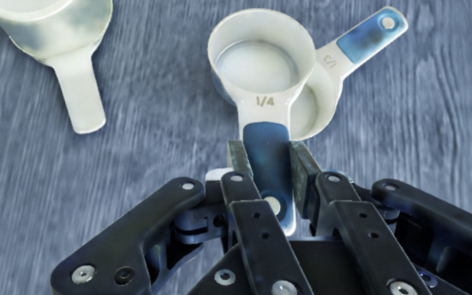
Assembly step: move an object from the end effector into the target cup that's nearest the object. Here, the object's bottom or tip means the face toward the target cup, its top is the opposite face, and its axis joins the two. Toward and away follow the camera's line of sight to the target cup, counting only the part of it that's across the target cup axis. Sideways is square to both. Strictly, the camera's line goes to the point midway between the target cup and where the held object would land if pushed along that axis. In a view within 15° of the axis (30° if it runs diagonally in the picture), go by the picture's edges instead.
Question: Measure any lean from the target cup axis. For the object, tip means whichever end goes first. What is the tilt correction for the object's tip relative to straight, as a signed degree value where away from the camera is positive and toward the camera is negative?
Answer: +10°
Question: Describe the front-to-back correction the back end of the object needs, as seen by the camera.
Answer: Leaning toward the camera
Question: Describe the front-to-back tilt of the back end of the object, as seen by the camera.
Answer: Leaning away from the camera
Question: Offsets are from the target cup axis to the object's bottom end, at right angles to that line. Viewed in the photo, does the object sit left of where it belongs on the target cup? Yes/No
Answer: Yes
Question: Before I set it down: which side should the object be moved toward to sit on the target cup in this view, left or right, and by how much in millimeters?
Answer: Right, 24.4 millimeters
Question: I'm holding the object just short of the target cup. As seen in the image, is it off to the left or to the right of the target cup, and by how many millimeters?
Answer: To the left, 24.4 mm
